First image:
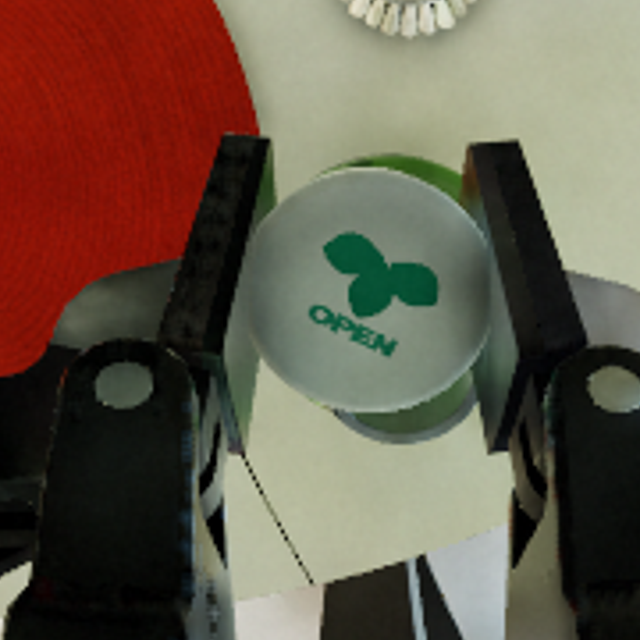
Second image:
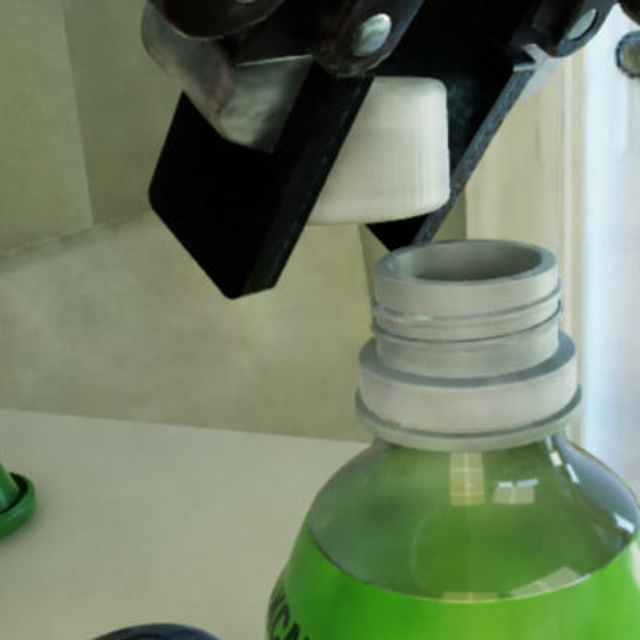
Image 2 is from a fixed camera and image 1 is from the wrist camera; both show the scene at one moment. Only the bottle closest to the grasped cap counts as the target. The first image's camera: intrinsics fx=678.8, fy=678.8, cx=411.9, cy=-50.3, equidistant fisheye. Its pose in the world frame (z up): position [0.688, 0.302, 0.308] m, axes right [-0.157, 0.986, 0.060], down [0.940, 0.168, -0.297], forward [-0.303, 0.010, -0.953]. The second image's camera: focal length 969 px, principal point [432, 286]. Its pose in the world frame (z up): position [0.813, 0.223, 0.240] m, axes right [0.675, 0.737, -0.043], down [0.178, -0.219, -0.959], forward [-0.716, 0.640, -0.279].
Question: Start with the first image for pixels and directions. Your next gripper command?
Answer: Shift the grasped cap 5.3 mm right and 17.1 mm down in the image. Then guide it straight on.
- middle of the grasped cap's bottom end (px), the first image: [366, 272]
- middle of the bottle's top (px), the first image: [403, 372]
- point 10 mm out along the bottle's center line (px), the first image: [406, 394]
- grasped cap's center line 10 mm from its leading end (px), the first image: [367, 286]
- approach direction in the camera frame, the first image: [-0.06, 0.30, 0.95]
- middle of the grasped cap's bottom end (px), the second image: [345, 206]
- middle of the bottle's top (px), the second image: [465, 259]
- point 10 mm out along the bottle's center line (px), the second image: [462, 187]
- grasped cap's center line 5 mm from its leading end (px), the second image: [343, 171]
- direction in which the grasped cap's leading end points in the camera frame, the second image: [0.03, 0.96, 0.26]
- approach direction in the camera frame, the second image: [0.04, 0.96, 0.28]
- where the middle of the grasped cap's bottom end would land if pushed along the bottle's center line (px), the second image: [348, 252]
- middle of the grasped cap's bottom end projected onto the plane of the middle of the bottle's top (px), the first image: [366, 264]

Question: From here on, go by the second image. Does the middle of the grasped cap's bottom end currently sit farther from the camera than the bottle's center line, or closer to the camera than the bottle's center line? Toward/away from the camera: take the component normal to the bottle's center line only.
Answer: farther

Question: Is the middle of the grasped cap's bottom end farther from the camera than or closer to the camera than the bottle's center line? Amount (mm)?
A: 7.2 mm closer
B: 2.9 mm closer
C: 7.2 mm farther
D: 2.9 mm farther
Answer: C

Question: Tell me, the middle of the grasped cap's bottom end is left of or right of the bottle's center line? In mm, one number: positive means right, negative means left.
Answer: -16.4

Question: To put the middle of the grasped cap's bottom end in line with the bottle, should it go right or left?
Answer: right
